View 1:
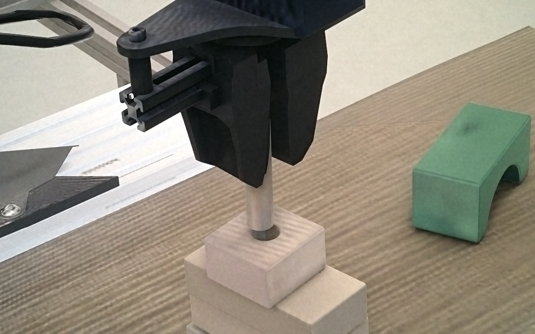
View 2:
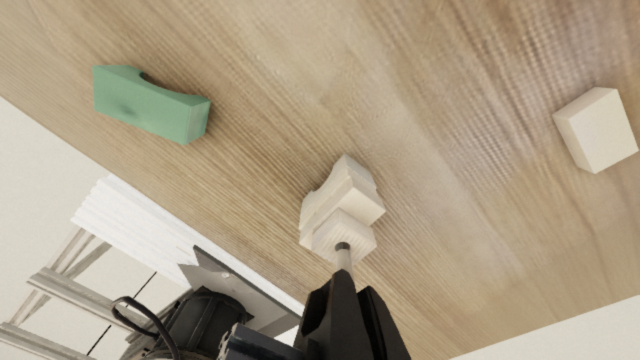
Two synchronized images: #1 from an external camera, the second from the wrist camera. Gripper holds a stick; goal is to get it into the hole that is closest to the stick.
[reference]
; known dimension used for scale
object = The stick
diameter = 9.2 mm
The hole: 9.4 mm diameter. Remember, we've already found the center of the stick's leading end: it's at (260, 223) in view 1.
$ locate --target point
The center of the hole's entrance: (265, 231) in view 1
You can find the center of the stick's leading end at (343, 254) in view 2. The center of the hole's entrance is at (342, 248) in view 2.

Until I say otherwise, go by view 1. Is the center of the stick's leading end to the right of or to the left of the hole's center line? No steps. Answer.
Left
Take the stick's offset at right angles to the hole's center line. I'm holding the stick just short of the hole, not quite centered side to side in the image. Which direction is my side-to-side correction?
Rightward.
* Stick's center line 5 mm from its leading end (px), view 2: (343, 260)
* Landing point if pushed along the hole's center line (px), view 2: (342, 250)
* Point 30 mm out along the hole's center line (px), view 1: (260, 156)
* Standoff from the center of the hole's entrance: 0.34 cm
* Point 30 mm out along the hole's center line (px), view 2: (346, 292)
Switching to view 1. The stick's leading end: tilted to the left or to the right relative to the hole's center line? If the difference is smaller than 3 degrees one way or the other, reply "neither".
neither
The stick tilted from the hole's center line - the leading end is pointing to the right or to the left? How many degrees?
1 degree left
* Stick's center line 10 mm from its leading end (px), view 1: (259, 199)
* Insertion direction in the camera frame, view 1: [0.05, 0.84, 0.54]
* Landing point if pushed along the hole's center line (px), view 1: (260, 231)
